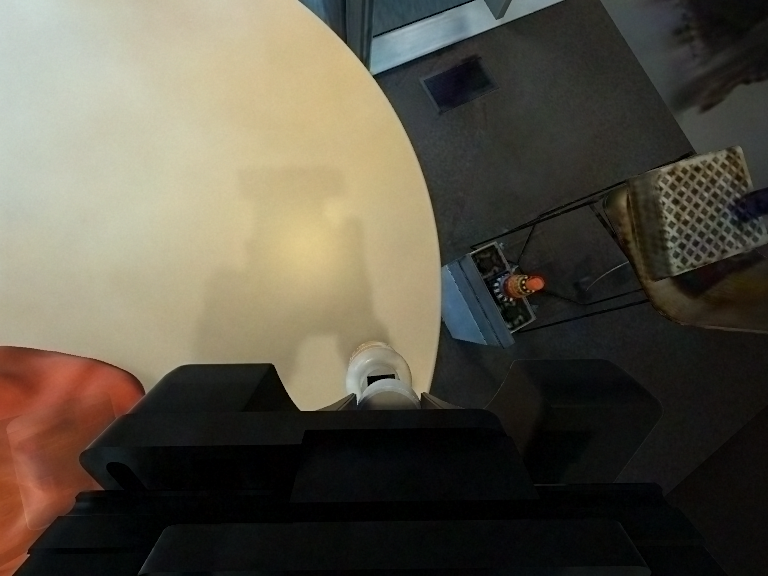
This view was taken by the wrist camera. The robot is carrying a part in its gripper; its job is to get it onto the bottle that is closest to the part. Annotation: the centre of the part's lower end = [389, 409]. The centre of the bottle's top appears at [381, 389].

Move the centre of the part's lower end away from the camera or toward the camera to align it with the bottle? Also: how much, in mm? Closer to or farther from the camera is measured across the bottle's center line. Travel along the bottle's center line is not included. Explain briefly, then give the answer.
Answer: Leading end at [389, 409], bottle at [381, 389]
Gap along the axis ≈ 34.8 mm
Pushed straight on, it lands at [383, 392]
Its miss has a component of 3.7 px away from the camera
Scale that way ≈ 1.37 px/mm
Offset = 3.7 / 1.37 = 2.7 mm
Answer: 2.7 mm toward
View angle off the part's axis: 26°
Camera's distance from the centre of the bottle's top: 20.6 cm
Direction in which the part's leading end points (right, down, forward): [0.02, -0.02, 1.00]
